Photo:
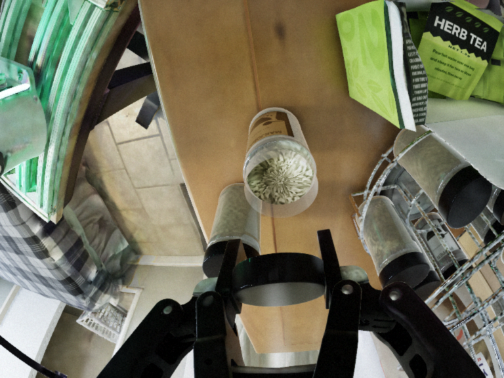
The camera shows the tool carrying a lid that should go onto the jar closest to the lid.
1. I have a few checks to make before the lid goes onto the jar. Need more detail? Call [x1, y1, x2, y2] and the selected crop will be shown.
[200, 110, 420, 330]
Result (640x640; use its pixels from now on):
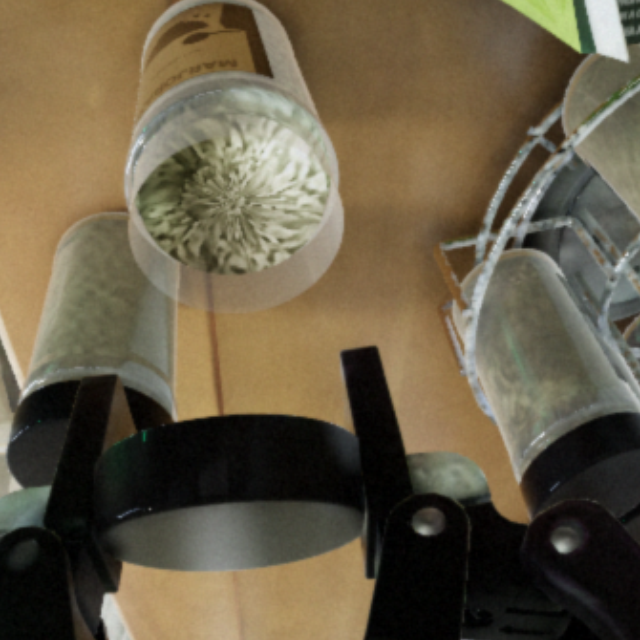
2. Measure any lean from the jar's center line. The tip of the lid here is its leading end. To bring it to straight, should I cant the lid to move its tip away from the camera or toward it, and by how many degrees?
Tip away from the camera, 14°
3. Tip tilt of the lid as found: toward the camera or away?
As found, the tip is tilted 14° toward the camera.
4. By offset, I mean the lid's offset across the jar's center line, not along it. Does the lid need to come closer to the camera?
Yes.
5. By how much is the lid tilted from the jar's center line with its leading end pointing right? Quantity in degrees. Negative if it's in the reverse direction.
-1
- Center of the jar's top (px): (233, 200)
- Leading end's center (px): (229, 470)
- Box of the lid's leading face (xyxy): [95, 412, 362, 510]
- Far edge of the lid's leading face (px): (232, 509)
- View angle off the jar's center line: 33 deg
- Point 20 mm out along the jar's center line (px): (239, 263)
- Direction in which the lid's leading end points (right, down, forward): [-0.01, -0.75, 0.66]
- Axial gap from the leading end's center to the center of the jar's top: 46.8 mm
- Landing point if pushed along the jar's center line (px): (220, 290)
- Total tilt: 14 deg
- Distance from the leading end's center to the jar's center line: 22.9 mm
